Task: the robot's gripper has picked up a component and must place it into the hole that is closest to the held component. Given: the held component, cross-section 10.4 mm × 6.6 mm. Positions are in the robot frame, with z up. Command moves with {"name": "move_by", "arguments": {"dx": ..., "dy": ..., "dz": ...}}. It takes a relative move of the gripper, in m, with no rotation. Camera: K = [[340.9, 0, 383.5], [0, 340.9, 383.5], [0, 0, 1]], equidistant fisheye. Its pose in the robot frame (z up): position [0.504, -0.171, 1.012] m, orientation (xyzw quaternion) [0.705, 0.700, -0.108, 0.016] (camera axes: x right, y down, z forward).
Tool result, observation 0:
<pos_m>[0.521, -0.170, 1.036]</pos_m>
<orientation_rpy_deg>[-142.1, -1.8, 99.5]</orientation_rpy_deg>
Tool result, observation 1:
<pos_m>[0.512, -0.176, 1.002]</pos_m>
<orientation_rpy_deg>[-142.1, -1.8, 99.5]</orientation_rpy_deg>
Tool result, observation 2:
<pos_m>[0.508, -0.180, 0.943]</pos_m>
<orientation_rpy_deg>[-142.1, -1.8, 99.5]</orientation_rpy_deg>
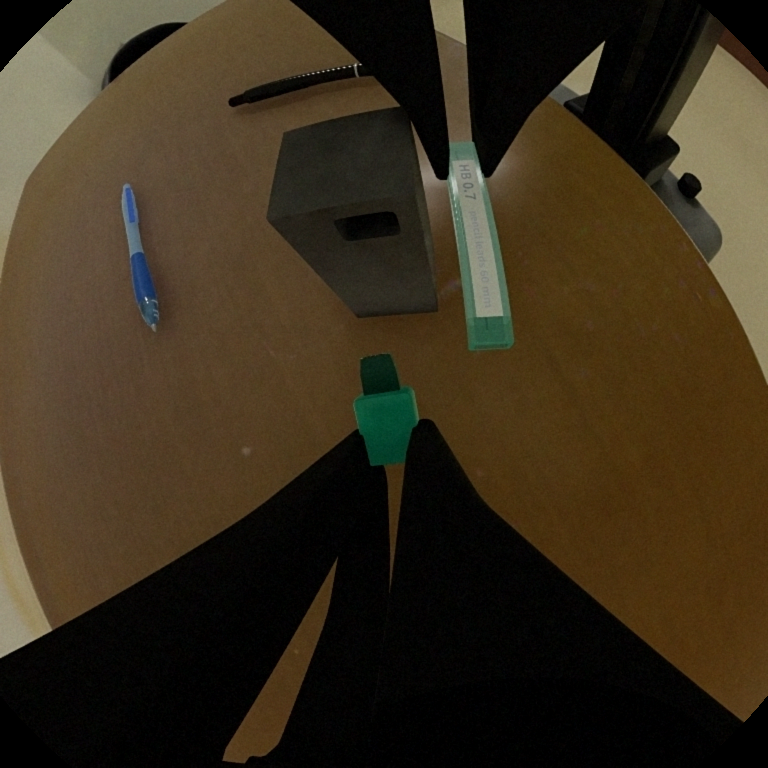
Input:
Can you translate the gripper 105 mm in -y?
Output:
{"name": "move_by", "arguments": {"dx": 0.000, "dy": -0.105, "dz": 0.000}}

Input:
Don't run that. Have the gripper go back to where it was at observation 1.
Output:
{"name": "move_by", "arguments": {"dx": 0.004, "dy": 0.004, "dz": 0.059}}

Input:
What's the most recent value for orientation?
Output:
[-142.1, -1.8, 99.5]
